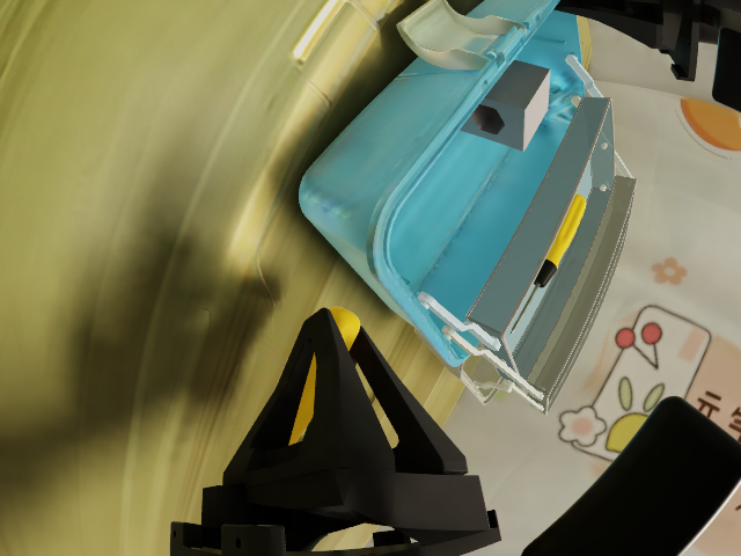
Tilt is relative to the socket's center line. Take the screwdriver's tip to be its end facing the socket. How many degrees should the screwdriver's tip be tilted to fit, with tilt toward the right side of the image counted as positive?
8.3°
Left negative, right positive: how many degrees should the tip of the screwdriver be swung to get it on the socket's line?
8.3°
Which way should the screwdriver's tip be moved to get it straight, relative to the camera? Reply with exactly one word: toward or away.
away
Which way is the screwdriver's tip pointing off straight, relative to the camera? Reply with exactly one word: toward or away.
toward
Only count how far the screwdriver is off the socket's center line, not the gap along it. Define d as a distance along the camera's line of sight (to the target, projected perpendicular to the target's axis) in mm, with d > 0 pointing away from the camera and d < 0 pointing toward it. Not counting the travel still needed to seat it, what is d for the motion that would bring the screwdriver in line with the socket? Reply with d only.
9.3
